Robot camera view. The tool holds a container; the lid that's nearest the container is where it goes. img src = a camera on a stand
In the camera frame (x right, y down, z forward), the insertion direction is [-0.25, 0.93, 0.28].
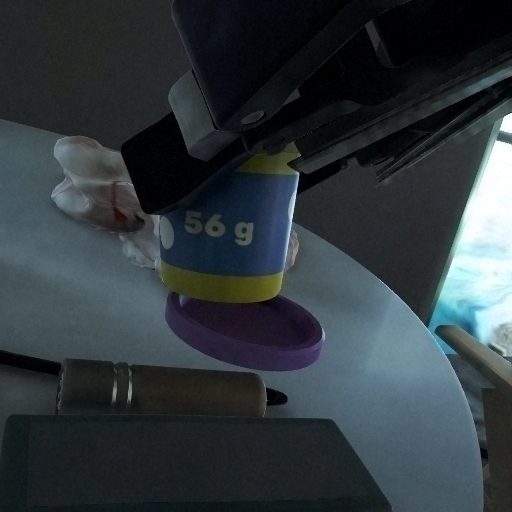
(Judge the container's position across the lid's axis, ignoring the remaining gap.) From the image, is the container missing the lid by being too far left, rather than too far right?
Yes
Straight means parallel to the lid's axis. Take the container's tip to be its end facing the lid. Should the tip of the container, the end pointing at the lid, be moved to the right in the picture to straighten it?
No
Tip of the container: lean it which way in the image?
Left
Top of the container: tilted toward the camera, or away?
Away
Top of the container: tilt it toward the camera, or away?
Toward
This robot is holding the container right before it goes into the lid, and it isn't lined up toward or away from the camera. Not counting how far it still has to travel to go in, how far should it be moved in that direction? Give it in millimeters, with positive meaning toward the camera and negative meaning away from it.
+3.4 mm
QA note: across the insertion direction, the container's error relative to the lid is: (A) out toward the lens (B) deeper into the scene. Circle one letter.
B
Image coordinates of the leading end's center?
(221, 286)
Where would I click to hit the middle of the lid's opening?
(248, 311)
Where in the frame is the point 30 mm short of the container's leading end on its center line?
(230, 191)
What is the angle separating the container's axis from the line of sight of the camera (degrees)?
75 deg
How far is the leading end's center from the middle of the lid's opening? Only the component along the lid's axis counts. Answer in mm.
4.8 mm
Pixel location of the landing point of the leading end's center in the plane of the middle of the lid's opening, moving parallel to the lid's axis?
(217, 299)
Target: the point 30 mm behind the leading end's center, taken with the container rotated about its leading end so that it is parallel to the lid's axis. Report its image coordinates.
(244, 195)
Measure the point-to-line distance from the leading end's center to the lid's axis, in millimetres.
10.8 mm
